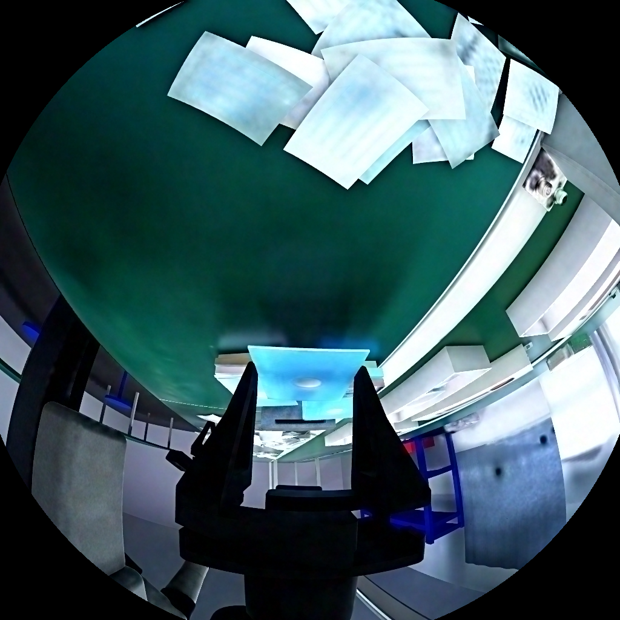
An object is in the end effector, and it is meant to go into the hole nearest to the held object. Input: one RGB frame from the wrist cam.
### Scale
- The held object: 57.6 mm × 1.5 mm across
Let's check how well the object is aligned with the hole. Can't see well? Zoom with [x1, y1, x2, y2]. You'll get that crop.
[220, 320, 340, 440]
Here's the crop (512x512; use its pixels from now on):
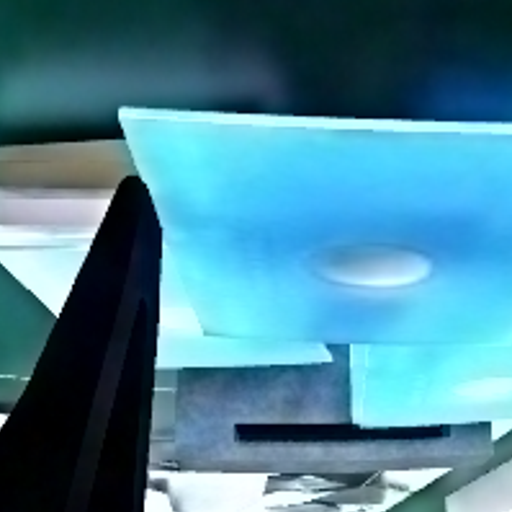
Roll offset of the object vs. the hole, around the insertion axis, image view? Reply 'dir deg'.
cw 3.5
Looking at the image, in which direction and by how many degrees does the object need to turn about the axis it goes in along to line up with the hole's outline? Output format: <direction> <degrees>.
counterclockwise 3.5
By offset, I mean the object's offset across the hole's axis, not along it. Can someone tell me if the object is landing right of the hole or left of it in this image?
It's landing left of it.
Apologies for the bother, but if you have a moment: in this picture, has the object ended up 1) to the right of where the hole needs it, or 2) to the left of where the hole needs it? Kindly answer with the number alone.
2
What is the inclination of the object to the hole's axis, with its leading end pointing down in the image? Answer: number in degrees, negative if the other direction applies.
-1.0
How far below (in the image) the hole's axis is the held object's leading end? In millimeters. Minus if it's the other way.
2.9
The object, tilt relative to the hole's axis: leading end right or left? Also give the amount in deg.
2.0° right
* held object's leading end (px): (358, 341)
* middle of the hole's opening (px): (342, 432)
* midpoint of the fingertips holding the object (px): (371, 202)
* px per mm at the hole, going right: 3.6
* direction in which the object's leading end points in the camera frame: [-0.05, 0.62, 0.79]
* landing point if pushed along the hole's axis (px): (335, 441)
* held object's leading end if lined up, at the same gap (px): (368, 327)
